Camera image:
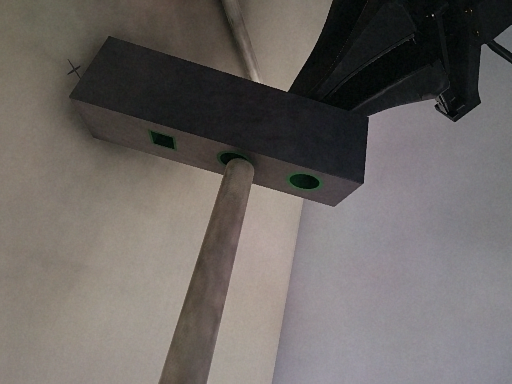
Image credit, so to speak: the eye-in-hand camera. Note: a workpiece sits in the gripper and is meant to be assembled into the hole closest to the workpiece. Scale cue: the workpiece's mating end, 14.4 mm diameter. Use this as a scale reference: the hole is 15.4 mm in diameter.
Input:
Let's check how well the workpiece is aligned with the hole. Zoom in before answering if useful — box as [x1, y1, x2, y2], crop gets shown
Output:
[190, 100, 330, 240]
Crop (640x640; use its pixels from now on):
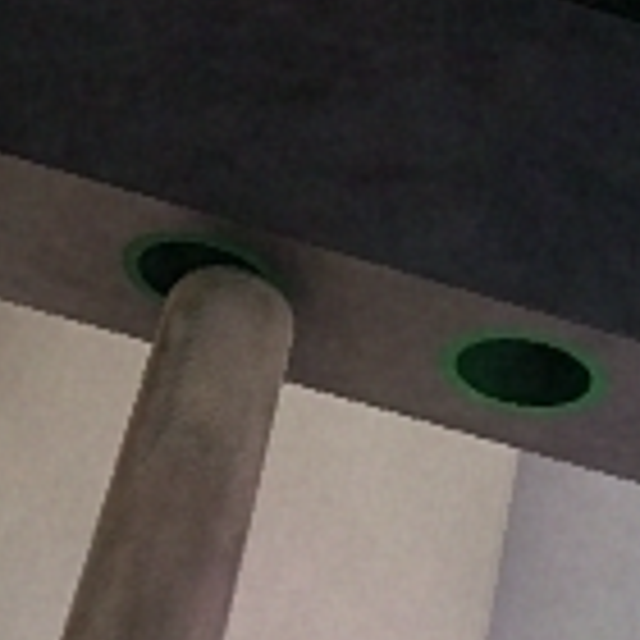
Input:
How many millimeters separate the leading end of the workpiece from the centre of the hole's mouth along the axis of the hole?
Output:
1.3 mm
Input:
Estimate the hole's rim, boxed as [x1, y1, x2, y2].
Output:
[138, 241, 272, 318]
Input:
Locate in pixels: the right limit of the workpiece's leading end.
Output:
(293, 319)
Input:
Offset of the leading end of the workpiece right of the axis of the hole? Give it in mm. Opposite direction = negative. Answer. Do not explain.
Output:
+3.7
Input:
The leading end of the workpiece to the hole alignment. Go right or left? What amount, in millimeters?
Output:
Left, 3.7 mm
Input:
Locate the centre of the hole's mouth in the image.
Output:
(205, 281)
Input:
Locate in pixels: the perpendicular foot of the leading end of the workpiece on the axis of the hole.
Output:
(202, 291)
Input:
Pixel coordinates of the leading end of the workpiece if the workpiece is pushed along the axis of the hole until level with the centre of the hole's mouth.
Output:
(237, 292)
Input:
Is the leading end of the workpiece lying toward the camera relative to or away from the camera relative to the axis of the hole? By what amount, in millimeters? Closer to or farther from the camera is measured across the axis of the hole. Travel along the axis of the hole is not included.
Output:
Away, 0.3 mm
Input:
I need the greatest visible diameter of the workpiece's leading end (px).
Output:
123 px
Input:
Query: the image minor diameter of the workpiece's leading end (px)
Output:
83 px
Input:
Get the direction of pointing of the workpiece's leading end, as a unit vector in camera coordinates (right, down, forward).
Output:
[0.16, -0.77, 0.62]
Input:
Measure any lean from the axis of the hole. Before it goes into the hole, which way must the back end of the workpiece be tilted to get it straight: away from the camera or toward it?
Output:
The back end must be tilted 14° away from the camera.
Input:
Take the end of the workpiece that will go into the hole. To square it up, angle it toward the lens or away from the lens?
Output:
Toward the lens
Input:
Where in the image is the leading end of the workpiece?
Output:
(234, 302)
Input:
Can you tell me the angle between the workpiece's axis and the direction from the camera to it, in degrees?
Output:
47°
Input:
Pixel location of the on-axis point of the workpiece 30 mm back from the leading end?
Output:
(175, 521)
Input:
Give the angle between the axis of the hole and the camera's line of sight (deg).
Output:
61°
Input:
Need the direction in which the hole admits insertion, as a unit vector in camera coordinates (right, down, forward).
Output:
[0.22, -0.88, 0.42]
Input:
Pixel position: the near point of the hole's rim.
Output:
(214, 246)
